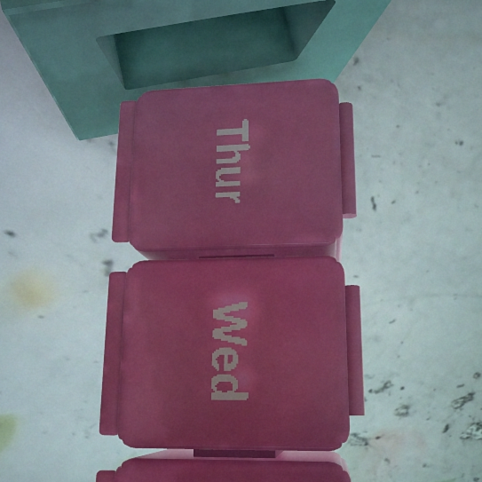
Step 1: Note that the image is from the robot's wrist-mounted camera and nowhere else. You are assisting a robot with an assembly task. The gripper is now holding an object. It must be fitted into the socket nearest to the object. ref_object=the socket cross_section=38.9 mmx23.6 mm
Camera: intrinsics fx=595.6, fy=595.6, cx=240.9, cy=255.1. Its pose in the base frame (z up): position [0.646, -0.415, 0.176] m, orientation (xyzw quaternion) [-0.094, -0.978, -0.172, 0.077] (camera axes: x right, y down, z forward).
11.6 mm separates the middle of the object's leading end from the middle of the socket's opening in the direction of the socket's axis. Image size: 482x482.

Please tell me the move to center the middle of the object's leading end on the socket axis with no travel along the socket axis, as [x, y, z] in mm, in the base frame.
[2.9, -1.1, 2.5]
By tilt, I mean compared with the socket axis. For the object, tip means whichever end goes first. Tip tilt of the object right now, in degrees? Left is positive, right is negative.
-12°
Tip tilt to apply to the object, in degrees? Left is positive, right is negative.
+12°
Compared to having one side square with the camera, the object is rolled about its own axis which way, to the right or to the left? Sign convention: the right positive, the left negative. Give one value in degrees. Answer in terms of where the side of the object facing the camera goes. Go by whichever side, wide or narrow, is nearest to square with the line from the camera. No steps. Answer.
-8
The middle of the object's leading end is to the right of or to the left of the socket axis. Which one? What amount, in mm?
Right, 2.4 mm
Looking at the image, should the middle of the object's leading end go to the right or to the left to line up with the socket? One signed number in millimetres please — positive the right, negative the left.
-2.4
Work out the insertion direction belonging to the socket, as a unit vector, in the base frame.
[0.00, -0.91, -0.41]
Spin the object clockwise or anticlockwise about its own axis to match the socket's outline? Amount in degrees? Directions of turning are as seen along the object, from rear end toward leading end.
Clockwise, 14°
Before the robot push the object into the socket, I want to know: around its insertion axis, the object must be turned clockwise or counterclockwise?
Clockwise
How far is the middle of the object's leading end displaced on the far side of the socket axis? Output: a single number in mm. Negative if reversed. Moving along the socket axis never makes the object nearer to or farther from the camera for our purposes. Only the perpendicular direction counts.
3.2
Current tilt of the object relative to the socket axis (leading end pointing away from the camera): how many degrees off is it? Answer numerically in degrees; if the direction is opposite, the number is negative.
12
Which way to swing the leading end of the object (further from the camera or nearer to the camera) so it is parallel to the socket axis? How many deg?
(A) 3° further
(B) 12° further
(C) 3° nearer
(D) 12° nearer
D
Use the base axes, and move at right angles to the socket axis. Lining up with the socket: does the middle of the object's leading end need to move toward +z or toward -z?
+z
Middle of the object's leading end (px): (243, 114)
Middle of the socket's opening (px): (214, 49)
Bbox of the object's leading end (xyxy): [136, 74, 335, 146]
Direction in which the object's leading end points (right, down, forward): [0.01, -0.97, 0.25]
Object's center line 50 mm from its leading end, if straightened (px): (306, 390)
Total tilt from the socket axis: 17°
